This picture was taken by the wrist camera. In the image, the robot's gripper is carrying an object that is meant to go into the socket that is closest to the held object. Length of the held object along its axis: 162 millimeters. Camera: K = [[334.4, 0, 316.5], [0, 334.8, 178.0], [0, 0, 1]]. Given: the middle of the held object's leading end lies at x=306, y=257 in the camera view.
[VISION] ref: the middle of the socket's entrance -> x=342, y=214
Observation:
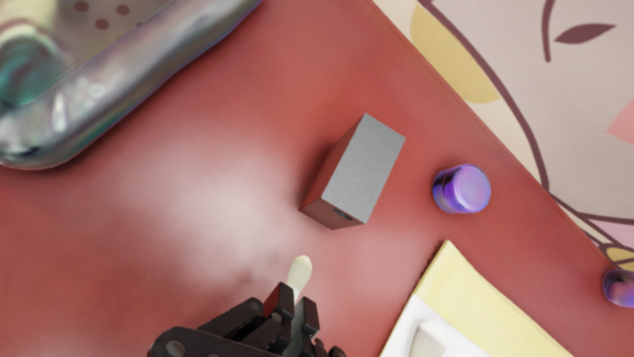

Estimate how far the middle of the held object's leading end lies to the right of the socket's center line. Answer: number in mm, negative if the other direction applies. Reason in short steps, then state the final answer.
Leading end at x=306, y=257, socket at x=342, y=214
Gap along the axis ≈ 27.0 mm
Pushed straight in, it lands at x=329, y=210
Its miss has a component of 13.2 px to the left
Scale that way ≈ 1.95 px/mm
Offset = 13.2 / 1.95 = 6.8 mm
=> -6.8
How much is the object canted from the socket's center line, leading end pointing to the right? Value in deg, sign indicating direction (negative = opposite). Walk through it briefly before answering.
Leading end at x=306, y=257
10 mm back along its center line: x=298, y=275
If it were straight, that would be at x=296, y=275
The difference has a component of 1.7 px to the right
At about 2.07 px/mm, that's 1.7 / 2.07 = 0.8 mm
Its rear end leans asin(0.8 / 10) = 5° that way, so its leading end points to the left
=> -5
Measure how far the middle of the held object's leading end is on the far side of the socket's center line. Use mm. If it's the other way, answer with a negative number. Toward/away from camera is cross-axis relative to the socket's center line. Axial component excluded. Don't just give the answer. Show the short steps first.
Leading end at x=306, y=257, socket at x=342, y=214
Gap along the axis ≈ 27.0 mm
Pushed straight in, it lands at x=329, y=210
Its miss has a component of 2.0 px further from the camera
Scale that way ≈ 0.46 px/mm
Offset = 2.0 / 0.46 = 4.3 mm
=> 4.3
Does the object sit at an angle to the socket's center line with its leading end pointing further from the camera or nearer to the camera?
Further
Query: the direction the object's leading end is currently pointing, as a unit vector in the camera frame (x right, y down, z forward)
[0.33, -0.71, 0.62]
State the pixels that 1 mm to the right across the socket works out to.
2.0
